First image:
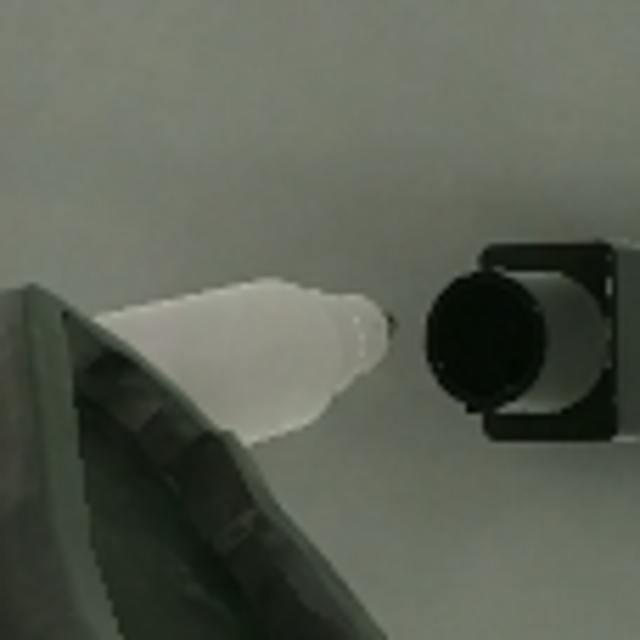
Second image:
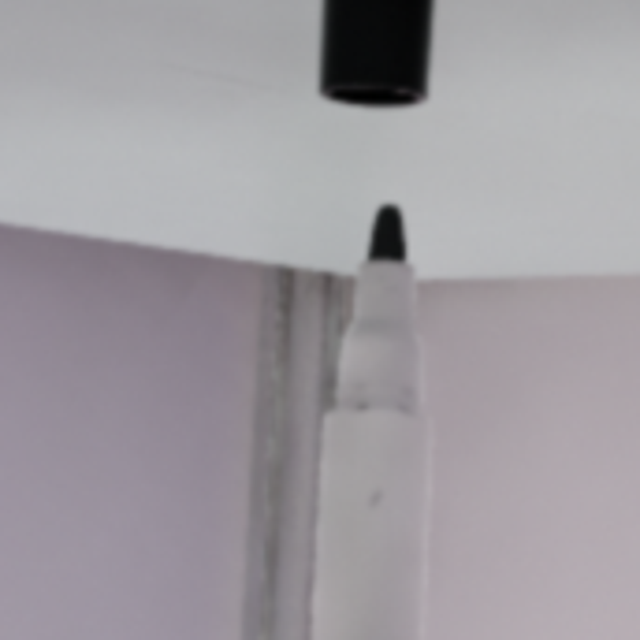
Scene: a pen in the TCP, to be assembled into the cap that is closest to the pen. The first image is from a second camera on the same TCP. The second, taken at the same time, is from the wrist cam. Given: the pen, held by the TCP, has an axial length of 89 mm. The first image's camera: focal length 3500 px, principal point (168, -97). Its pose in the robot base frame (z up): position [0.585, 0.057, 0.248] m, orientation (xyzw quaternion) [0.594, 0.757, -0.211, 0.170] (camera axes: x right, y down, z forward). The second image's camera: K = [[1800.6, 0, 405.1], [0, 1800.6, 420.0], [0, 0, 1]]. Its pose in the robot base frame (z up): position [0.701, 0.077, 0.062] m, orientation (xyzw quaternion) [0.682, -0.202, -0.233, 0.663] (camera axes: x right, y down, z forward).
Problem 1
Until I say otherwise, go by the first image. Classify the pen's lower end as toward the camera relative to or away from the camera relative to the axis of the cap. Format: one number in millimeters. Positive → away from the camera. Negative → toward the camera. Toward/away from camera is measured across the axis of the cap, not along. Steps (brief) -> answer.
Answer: The first image: leading end at (384, 325), cap at (483, 339)
The second image: leading end at (389, 206), cap at (373, 96)
Let g be the gap along the axis, d the offset away from the first image's camera, and s the offset downward in the first image
s ≈ -0.8 mm
In the first image it looks 6.5 mm out along the axis: 0.43 g + 0.9 d = 6.5
In the second image it looks 9.1 mm out along the axis: 0.98 g + 0.12 d - 0.15 s = 9.1
Solving: g = 8.8 mm, d = 3.0 mm
Answer: 3.0
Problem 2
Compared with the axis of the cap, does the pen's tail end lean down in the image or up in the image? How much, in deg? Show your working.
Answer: Leading end at (384, 325)
20 mm back along its center line: (262, 358)
If it were straight, that would be at (234, 319)
The difference has a component of 37.5 px down in the image
At about 16.8 px/mm, that's 37.5 / 16.8 = 2.2 mm
Its tail end leans asin(2.2 / 20) = 6° that way, so its leading end points up in the image
Answer: down, 6°
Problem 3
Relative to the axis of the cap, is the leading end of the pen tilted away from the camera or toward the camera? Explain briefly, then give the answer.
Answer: Leading end at (384, 325)
20 mm back along its center line: (262, 358)
If it were straight, that would be at (234, 319)
The difference has a component of 26.8 px toward the camera
At about 14.42 px/mm, that's 26.8 / 14.42 = 1.9 mm
Its tail end leans asin(1.9 / 20) = 5° that way, so its leading end points away from the camera
Answer: away
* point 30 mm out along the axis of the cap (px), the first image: (267, 333)
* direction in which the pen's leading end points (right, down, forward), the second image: [0.05, -0.99, 0.16]
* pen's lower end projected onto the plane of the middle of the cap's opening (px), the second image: (394, 103)
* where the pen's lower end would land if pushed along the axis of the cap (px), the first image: (444, 327)
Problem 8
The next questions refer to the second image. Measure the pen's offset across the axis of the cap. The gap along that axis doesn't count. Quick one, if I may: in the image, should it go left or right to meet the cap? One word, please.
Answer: left
